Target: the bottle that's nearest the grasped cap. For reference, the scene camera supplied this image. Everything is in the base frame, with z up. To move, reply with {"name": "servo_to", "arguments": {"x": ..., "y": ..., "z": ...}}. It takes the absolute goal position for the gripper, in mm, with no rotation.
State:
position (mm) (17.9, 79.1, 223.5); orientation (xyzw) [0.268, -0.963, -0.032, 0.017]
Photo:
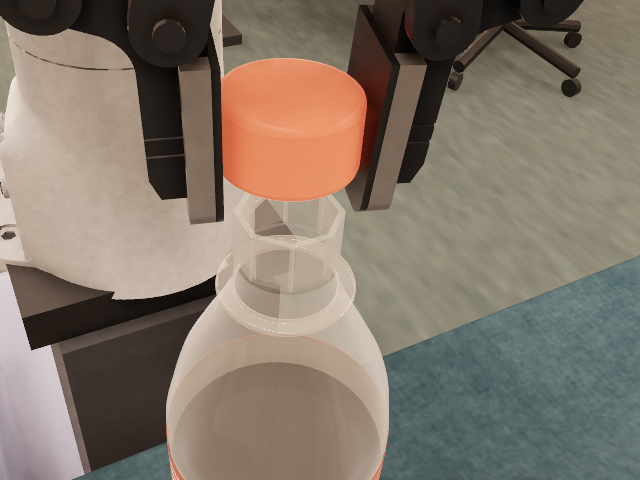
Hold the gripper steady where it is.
{"name": "servo_to", "arguments": {"x": 17.9, "y": 79.1, "z": 223.5}}

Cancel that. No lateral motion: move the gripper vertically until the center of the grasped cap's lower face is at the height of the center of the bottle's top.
{"name": "servo_to", "arguments": {"x": 17.9, "y": 79.1, "z": 211.8}}
